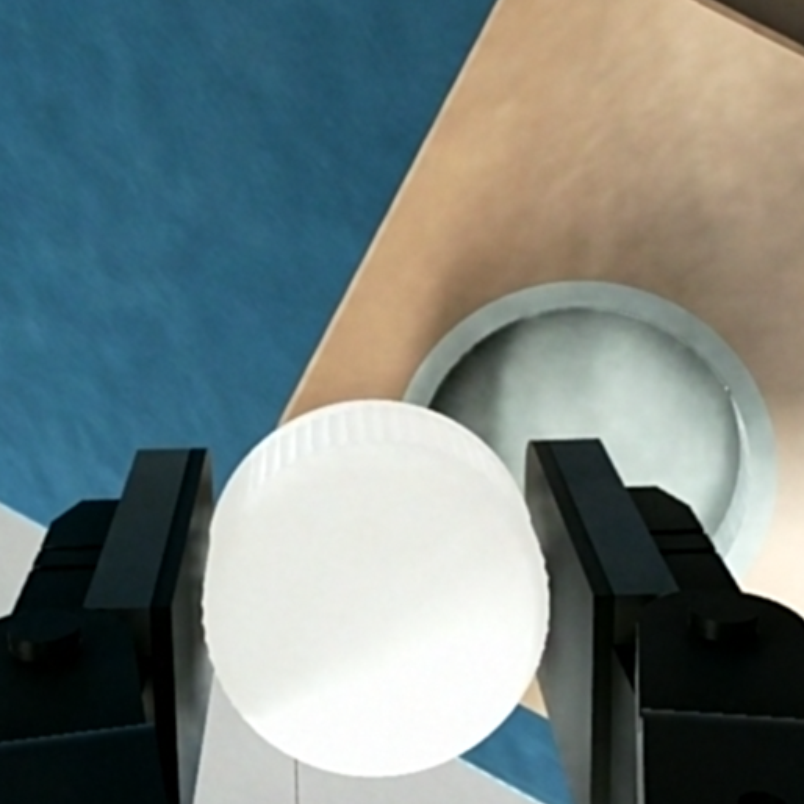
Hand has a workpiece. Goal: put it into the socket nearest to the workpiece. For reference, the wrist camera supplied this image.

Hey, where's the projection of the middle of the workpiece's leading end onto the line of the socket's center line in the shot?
(589, 540)
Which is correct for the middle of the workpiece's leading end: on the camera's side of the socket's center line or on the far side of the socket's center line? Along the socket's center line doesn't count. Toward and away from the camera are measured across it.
Far side
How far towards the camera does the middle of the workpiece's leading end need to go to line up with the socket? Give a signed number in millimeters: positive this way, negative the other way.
4.6
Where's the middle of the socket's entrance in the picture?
(581, 471)
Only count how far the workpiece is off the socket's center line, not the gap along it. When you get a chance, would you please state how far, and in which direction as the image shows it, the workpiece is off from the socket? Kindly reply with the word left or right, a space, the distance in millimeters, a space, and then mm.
left 20.7 mm
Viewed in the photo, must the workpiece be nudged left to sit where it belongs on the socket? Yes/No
No
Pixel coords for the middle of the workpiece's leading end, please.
(371, 560)
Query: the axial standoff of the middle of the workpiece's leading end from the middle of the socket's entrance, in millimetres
24.9 mm
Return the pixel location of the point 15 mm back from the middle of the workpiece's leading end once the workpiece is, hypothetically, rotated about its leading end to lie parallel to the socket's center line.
(354, 615)
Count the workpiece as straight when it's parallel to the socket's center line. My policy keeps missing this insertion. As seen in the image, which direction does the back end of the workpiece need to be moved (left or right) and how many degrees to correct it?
Left, 8 degrees
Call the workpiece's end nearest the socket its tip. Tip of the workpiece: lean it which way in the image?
Right
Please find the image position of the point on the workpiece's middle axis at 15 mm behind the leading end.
(377, 614)
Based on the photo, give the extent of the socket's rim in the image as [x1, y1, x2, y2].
[415, 307, 750, 632]
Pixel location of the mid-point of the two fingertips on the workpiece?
(372, 565)
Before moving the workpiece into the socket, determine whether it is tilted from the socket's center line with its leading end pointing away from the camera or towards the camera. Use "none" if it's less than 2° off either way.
none
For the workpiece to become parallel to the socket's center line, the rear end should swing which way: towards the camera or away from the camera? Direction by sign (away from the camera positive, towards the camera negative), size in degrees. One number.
1
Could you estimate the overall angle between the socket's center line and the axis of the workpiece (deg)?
8°
